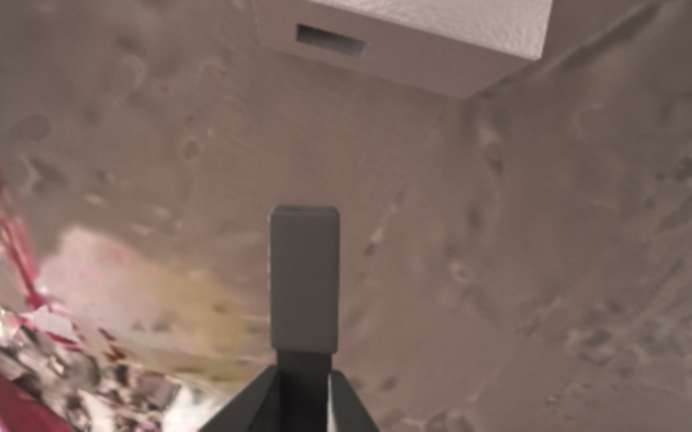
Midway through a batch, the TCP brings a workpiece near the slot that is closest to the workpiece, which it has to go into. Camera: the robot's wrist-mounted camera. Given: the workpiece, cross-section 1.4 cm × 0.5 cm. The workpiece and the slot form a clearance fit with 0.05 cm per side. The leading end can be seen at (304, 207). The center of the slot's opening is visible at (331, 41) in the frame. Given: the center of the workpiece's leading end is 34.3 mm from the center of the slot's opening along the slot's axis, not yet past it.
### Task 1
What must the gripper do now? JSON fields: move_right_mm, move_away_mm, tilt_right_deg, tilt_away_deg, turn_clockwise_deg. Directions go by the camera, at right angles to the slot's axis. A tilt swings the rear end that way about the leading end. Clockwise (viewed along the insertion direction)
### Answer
{"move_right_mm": -3.3, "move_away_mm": -1.4, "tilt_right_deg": -14, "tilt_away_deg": -12, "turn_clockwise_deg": 7}
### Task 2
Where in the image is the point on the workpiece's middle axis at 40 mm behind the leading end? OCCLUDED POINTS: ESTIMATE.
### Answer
(303, 386)
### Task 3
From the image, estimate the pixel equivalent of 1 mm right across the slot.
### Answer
4.9
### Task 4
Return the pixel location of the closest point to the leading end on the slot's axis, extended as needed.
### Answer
(288, 203)
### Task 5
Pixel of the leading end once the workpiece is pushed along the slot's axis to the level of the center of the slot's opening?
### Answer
(345, 49)
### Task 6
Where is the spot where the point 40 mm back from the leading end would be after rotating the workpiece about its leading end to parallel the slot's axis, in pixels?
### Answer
(251, 411)
